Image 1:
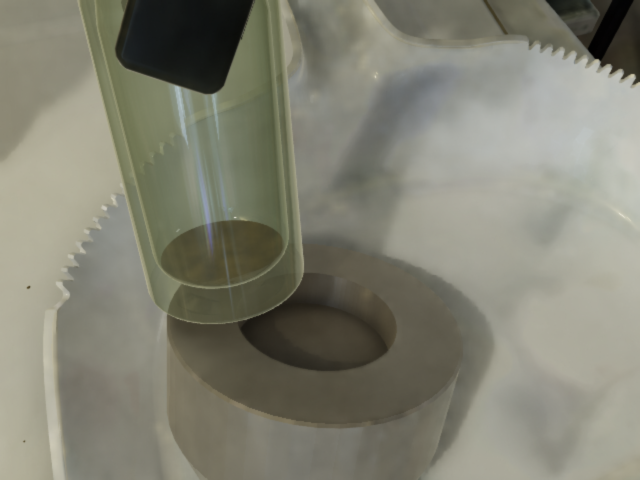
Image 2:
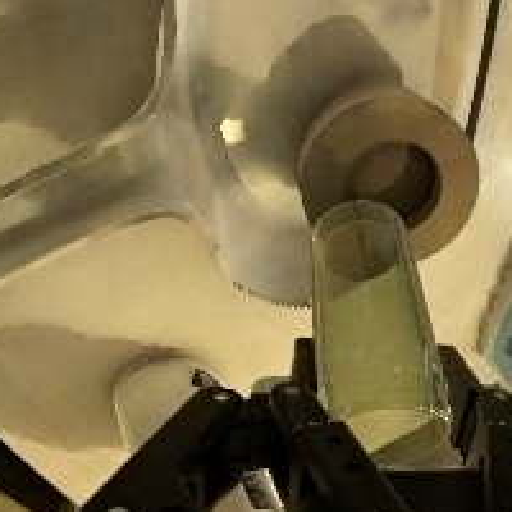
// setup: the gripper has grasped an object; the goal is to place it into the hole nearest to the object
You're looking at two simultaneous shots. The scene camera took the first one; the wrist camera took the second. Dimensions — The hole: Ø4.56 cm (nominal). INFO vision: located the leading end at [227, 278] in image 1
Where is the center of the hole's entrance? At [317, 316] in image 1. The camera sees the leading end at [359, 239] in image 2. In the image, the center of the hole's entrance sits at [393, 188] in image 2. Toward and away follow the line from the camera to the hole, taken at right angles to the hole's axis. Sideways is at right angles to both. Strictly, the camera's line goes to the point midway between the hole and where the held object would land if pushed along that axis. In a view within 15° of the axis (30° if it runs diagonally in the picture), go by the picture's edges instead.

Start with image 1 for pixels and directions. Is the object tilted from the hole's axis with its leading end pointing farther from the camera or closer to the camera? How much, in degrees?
farther, 2°
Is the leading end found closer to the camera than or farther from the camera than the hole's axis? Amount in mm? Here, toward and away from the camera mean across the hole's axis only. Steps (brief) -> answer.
Image 1: leading end at [227, 278], hole at [317, 316]
Image 2: leading end at [359, 239], hole at [393, 188]
Let g be the gap along the axis, d the offset away from image 1's camera, and s the offset to the right in image 1
s ≈ -26.5 mm
In image 1 it looks 7.3 mm out along the axis: 0.81 g + 0.59 d + 0.05 s = 7.3
In image 2 it looks 13.3 mm out along the axis: 0.41 g - 0.66 d - 0.63 s = 13.3
Solving: g = 4.8 mm, d = 8.1 mm
Answer: farther, 8.1 mm
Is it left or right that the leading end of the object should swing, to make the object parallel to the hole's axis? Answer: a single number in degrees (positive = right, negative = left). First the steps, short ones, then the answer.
Leading end at [227, 278]
50 mm back along its center line: [200, 113]
If it were straight, that would be at [236, 112]
The difference has a component of 35.1 px left
At about 4.05 px/mm, that's 35.1 / 4.05 = 8.7 mm
Its back end leans asin(8.7 / 50) = 10° that way, so its leading end points right
Answer: -10
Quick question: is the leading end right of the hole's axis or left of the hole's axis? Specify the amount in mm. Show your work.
Leading end at [227, 278], hole at [317, 316]
Gap along the axis ≈ 4.8 mm
Pushed straight in, it lands at [226, 292]
Its miss has a component of 92.1 px left
Scale that way ≈ 3.48 px/mm
Offset = 92.1 / 3.48 = 26.5 mm
Answer: left, 26.5 mm
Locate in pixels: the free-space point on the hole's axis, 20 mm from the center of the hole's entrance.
[325, 256]
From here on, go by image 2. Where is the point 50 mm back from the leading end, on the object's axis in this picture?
[370, 320]
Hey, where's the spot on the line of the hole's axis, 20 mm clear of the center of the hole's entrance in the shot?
[402, 206]
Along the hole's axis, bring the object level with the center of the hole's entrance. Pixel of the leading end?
[357, 234]
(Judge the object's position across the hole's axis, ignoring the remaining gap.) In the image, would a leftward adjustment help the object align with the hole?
No
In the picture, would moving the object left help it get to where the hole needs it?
No
